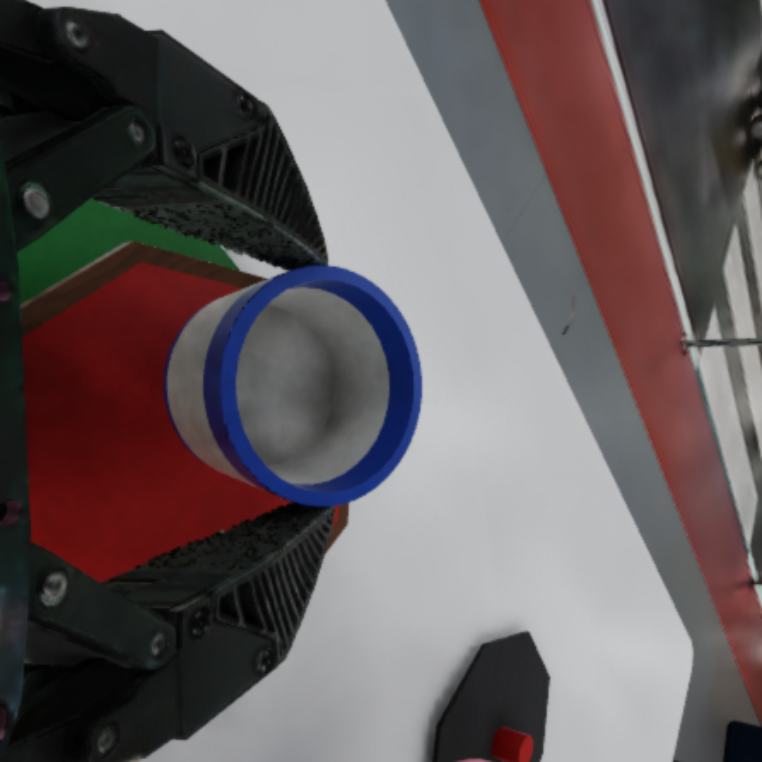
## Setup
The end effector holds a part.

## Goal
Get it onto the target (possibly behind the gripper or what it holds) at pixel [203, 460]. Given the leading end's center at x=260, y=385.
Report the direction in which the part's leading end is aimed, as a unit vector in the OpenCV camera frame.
[-0.83, -0.02, 0.55]
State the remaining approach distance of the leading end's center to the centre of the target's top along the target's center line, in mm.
28 mm
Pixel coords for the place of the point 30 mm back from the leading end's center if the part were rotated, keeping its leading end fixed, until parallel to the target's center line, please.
x=325, y=386
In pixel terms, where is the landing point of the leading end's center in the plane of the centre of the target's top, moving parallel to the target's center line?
x=206, y=385
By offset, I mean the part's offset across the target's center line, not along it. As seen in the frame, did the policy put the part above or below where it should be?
Above
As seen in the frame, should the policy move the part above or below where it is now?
Below
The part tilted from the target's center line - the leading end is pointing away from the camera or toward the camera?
Away
